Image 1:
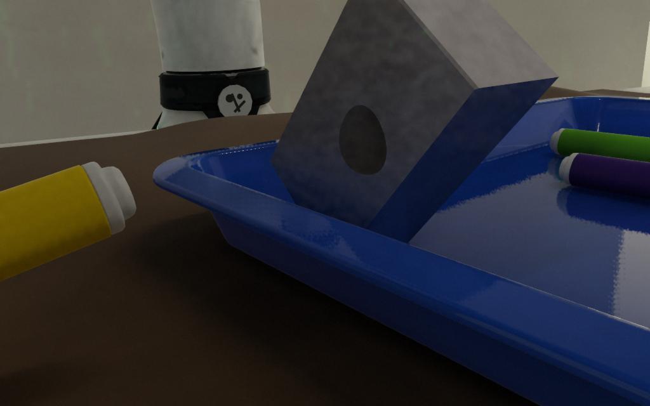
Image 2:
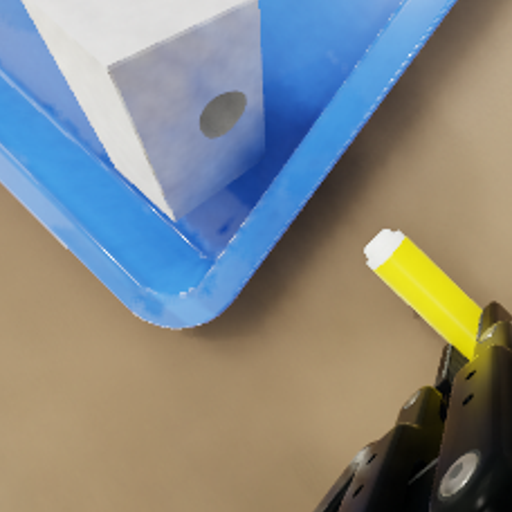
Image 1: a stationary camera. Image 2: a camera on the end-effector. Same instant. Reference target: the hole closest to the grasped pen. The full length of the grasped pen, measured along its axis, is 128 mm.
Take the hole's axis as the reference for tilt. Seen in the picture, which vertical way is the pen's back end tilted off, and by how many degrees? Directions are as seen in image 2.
Down, 3°
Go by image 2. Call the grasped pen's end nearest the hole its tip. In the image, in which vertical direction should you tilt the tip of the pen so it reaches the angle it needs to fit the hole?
Down
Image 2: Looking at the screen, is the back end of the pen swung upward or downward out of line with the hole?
downward
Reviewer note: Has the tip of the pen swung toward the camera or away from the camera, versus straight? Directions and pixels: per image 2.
The tip has swung 13° toward the camera.
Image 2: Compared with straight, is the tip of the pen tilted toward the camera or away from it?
The tip is tilted 13° toward the camera.
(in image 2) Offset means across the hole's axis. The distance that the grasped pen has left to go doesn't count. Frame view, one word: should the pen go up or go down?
down
